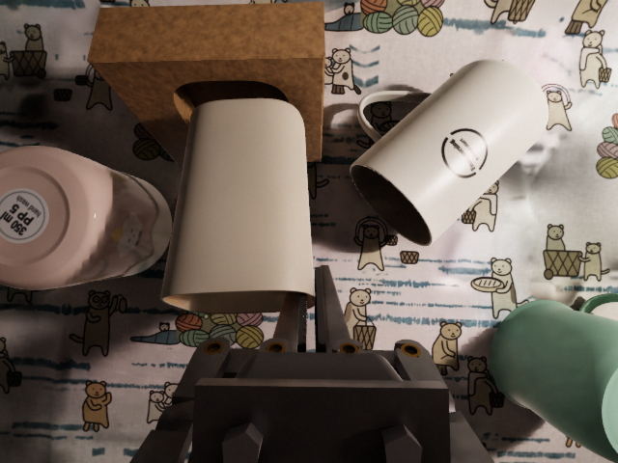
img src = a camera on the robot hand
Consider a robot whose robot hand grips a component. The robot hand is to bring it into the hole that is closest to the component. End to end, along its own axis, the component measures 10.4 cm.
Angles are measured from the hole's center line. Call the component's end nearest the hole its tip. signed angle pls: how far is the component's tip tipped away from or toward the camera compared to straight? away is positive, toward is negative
+5°
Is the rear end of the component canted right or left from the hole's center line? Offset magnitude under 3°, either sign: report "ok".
ok
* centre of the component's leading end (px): [252, 136]
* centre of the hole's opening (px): [238, 121]
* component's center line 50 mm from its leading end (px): [249, 208]
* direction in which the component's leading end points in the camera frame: [-0.04, -0.93, 0.37]
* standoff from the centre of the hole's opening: 10.9 mm
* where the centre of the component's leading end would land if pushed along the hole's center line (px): [253, 122]
